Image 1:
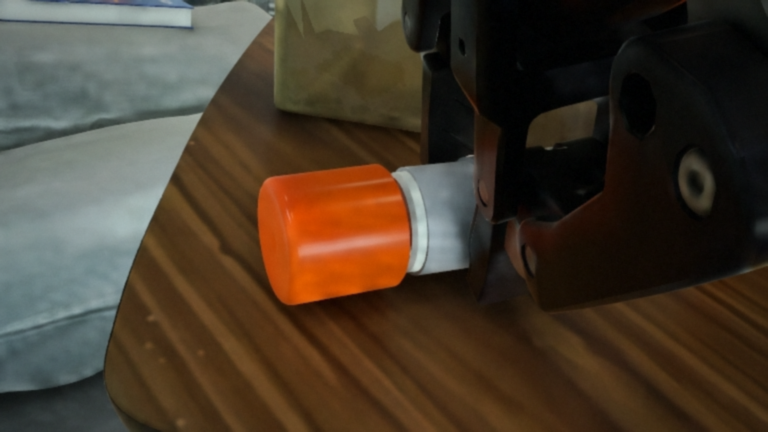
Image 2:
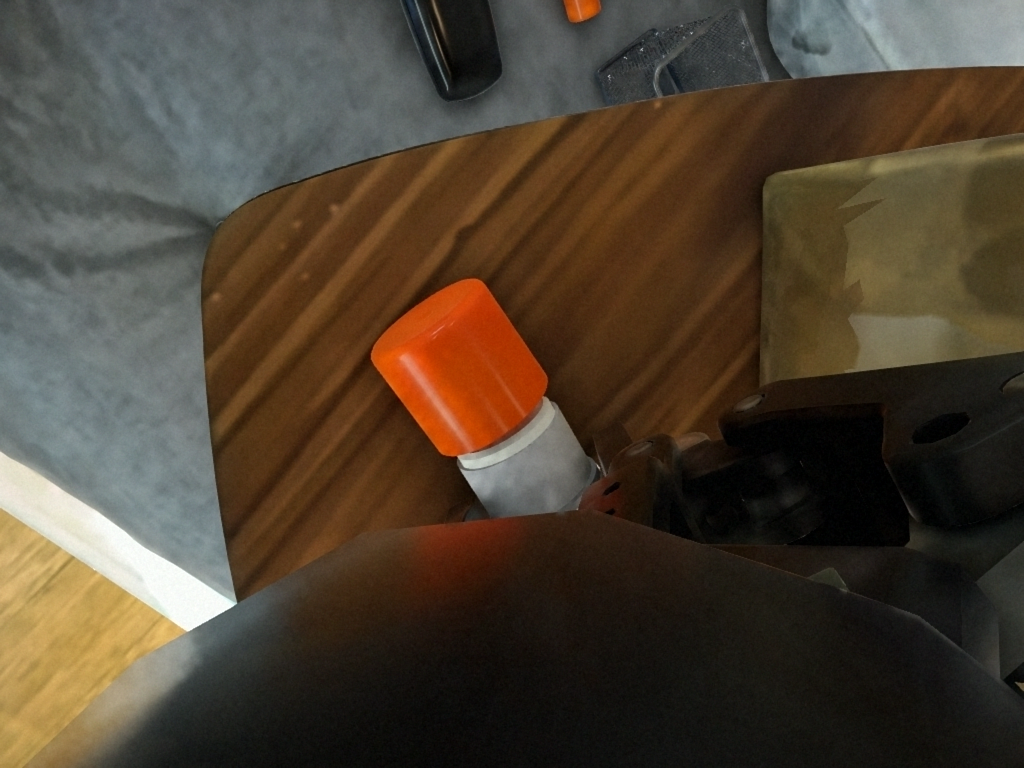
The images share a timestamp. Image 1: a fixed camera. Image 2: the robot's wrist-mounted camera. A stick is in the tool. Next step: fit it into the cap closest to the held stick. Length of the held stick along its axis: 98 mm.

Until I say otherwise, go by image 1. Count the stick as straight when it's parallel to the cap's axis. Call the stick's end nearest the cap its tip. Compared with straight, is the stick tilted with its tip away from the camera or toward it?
It's tilted with its tip away from the camera.

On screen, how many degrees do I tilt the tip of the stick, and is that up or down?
2°, down
